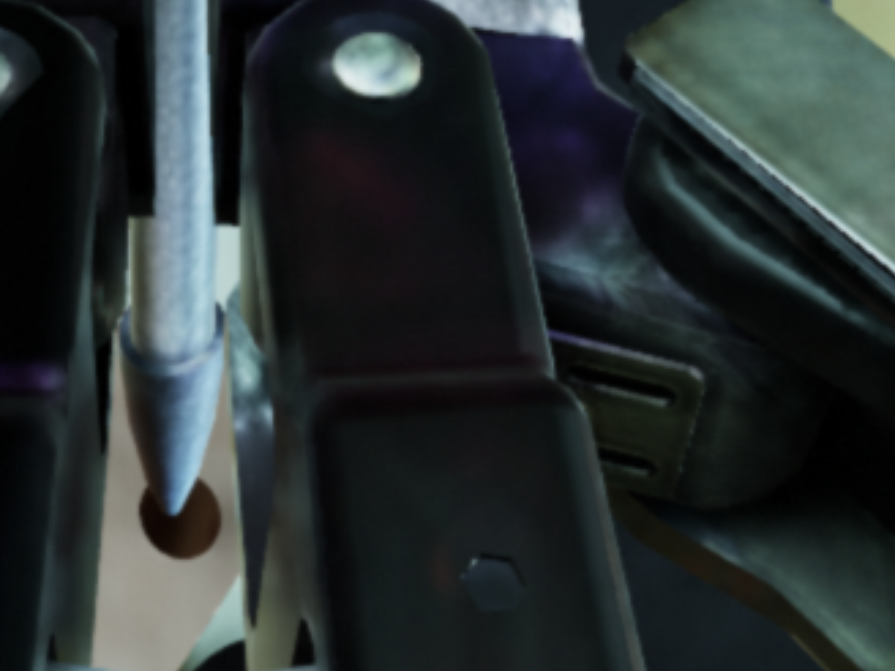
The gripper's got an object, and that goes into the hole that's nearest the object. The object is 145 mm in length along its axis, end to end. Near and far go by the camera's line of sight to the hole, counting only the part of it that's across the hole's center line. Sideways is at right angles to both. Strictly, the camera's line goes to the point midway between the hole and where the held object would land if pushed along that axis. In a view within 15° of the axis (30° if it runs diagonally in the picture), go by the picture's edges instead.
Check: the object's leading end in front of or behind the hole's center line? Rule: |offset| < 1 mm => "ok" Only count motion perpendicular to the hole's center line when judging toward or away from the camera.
in front

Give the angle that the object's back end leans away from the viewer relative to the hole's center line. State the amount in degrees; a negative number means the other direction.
-12

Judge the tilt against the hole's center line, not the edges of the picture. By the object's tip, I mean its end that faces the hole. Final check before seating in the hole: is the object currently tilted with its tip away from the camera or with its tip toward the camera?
It is tilted with its tip 12° away from the camera.

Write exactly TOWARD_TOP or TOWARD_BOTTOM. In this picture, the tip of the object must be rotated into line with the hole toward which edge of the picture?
TOWARD_TOP

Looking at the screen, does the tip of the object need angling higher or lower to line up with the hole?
Higher

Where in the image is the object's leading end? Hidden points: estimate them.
(171, 506)

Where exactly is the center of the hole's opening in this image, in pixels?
(180, 514)

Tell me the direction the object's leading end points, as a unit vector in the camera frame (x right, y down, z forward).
[-0.05, 0.72, 0.69]

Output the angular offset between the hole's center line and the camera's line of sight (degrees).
33

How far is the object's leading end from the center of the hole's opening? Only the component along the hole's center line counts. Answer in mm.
2 mm

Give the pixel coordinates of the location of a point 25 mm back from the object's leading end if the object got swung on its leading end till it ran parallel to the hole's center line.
(287, 406)

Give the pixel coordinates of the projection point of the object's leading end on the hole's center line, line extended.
(188, 507)
